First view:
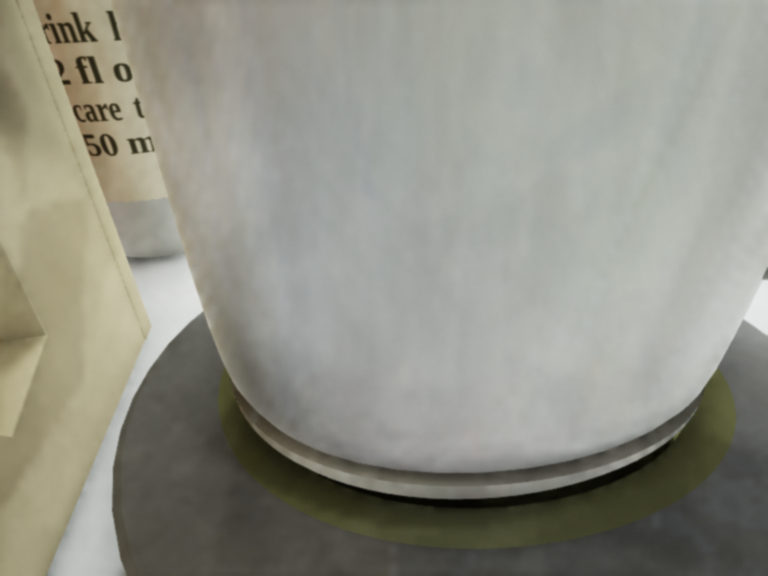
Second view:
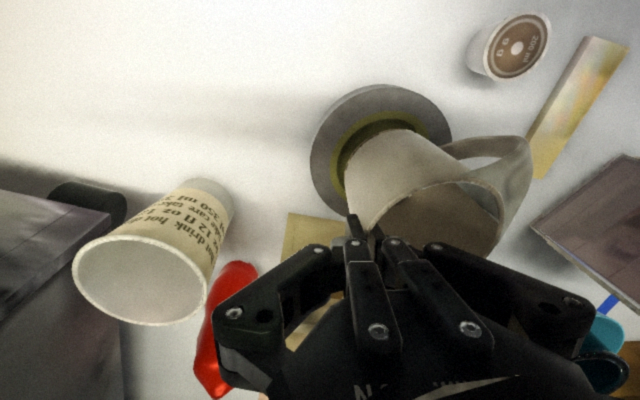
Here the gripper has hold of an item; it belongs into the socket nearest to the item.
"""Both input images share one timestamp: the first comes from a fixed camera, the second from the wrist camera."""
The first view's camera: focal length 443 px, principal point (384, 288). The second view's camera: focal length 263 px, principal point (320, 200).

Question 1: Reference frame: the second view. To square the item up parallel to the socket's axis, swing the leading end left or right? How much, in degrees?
Right, 1°
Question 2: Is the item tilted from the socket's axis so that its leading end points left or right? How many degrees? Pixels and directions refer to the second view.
Left, 1°
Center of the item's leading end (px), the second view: (387, 172)
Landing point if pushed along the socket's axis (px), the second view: (384, 168)
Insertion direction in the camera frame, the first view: [0.05, 0.87, 0.50]
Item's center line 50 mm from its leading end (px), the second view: (404, 199)
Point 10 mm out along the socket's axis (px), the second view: (383, 168)
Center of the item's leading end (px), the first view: (452, 331)
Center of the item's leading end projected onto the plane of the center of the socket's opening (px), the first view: (450, 368)
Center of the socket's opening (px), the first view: (458, 350)
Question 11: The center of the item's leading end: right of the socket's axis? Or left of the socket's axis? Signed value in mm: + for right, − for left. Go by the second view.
+4.3
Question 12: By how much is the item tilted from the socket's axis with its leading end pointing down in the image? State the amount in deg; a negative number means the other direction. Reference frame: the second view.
-1
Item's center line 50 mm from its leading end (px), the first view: (456, 35)
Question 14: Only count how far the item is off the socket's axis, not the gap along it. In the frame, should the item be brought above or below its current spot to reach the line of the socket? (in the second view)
Above
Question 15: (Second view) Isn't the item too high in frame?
No
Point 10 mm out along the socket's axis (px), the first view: (460, 311)
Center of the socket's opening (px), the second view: (380, 164)
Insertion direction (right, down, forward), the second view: [-0.03, -0.49, 0.87]
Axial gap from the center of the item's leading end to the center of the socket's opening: 9.2 mm
